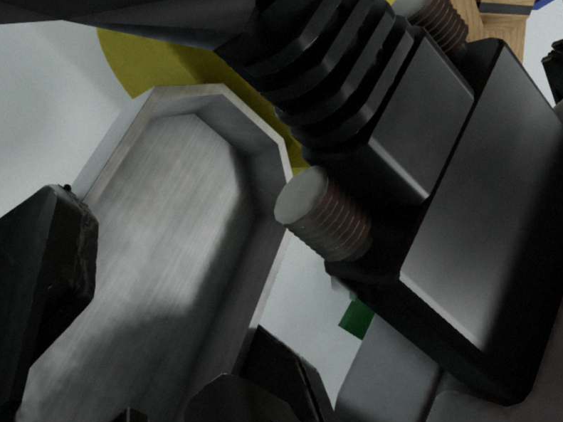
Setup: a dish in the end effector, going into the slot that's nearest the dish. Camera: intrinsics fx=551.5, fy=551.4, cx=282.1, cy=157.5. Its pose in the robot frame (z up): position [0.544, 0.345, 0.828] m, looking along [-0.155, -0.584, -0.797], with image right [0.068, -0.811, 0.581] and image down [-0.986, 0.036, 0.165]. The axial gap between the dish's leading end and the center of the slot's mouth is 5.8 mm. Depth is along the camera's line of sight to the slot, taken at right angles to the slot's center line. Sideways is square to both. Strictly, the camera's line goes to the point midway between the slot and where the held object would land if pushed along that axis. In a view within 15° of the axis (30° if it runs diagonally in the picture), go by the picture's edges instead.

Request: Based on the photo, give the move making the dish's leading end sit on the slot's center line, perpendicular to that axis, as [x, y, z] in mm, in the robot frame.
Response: [-1.3, -0.7, -2.1]
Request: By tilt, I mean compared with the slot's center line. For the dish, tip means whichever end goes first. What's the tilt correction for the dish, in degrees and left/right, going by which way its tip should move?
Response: 4.2° right
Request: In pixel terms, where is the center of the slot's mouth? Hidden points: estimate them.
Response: (244, 109)
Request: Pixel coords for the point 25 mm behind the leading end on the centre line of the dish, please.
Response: (207, 179)
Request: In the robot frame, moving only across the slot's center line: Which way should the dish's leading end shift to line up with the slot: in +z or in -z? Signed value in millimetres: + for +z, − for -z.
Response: -2.1
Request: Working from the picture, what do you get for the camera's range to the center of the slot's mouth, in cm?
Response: 18.8 cm
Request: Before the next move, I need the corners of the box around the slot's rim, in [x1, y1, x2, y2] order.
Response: [163, 33, 316, 168]
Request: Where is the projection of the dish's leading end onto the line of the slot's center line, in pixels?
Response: (236, 122)
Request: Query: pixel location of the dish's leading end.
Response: (237, 119)
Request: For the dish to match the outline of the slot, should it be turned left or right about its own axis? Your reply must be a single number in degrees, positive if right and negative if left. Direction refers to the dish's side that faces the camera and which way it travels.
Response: 7.9
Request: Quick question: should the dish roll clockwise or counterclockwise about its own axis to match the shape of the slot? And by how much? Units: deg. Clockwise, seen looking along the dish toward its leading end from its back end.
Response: Clockwise, 7.9°
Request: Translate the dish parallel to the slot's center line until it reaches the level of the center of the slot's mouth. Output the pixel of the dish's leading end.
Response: (245, 106)
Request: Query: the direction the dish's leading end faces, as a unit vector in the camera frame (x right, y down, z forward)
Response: [0.33, -0.77, 0.54]
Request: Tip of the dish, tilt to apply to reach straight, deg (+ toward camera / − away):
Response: 6.2°
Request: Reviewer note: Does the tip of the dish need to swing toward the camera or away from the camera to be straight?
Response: The tip needs to swing 6.2° toward the camera.
